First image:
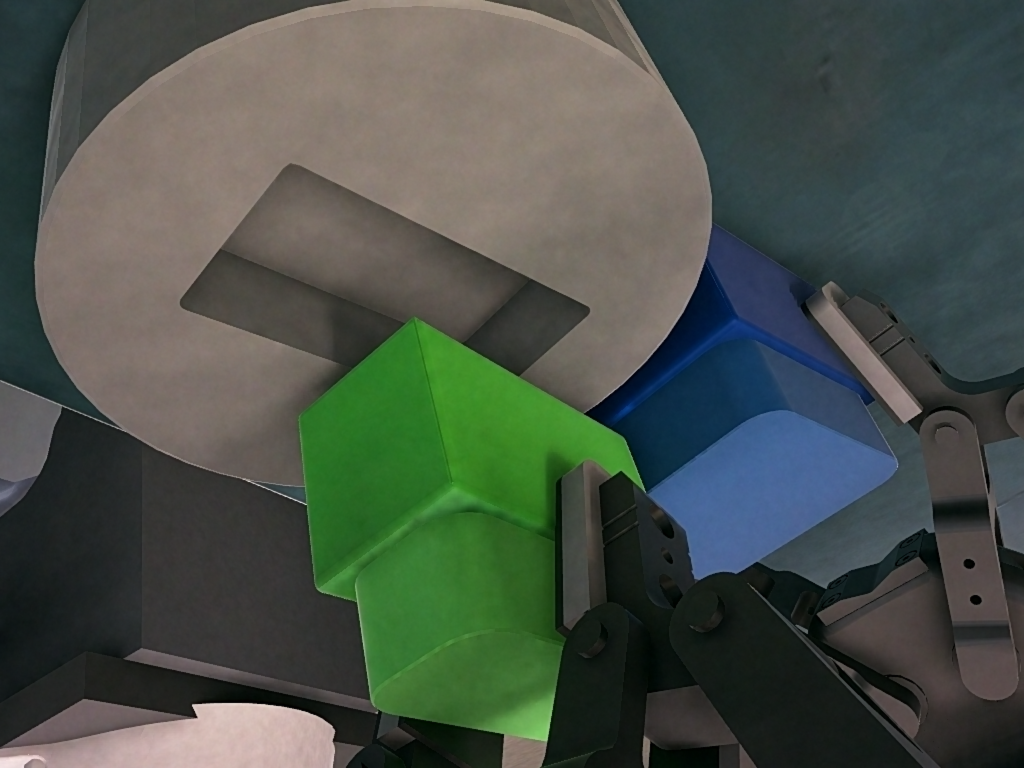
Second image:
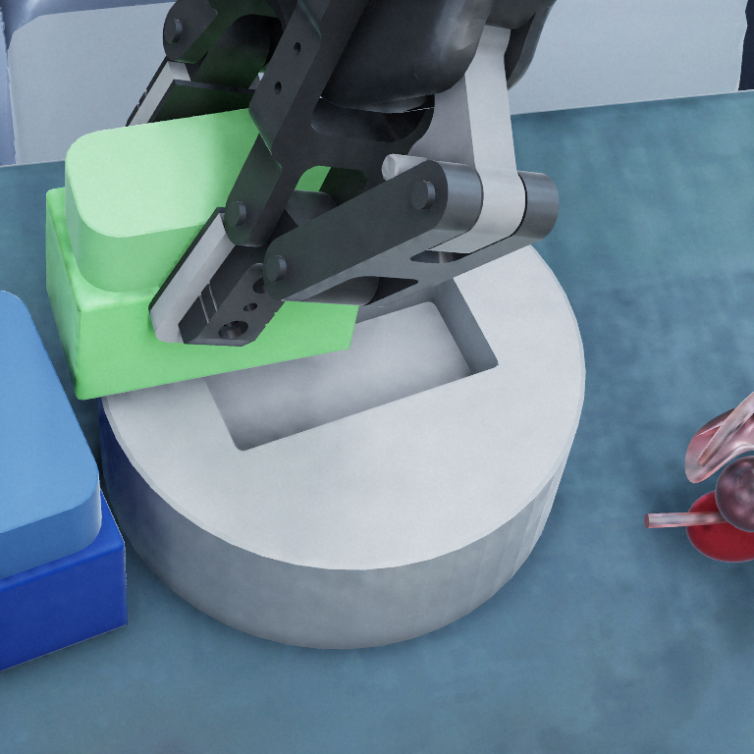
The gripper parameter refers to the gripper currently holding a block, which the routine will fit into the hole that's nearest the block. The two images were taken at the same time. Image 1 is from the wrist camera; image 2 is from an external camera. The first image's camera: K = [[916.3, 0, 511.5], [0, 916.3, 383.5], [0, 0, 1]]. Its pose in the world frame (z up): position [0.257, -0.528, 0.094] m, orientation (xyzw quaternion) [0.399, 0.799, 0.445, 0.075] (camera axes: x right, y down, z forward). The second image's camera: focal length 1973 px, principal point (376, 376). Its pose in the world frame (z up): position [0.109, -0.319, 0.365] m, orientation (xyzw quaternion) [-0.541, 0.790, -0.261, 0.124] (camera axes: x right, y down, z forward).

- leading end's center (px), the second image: (198, 318)
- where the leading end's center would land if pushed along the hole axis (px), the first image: (468, 405)
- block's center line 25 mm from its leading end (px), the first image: (501, 531)
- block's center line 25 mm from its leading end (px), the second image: (204, 255)
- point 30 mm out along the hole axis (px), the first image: (432, 447)
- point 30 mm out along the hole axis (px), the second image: (352, 274)

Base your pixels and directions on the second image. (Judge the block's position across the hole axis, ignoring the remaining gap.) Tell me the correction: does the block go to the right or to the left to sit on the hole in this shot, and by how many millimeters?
To the right, 34.0 millimeters

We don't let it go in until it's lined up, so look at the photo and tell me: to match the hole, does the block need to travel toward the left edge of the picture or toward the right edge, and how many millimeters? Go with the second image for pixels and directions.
Toward the right edge, 34.0 mm
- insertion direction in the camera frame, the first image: [-0.24, -0.77, 0.59]
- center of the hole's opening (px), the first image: (401, 308)

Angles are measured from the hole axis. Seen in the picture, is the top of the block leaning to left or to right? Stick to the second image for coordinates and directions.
right

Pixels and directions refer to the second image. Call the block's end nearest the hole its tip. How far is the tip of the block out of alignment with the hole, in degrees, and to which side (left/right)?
3 degrees, left

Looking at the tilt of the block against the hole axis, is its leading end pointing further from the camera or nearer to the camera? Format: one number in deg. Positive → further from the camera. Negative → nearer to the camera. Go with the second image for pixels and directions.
1

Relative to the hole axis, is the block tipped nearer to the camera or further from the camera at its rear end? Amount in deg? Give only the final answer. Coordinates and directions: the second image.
1° nearer

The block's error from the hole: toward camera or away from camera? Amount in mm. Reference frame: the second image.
Away from camera, 2.1 mm.

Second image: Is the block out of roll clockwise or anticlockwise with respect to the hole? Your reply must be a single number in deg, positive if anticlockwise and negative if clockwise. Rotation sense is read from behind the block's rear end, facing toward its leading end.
-7

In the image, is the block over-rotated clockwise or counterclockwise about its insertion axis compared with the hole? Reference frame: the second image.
clockwise
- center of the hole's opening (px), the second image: (343, 350)
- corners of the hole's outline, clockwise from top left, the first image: (288, 158), (594, 309), (478, 411), (174, 307)
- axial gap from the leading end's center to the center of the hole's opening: 5.5 mm
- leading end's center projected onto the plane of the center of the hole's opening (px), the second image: (198, 332)
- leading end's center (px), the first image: (473, 427)
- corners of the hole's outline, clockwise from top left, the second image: (183, 334), (440, 255), (501, 366), (238, 452)
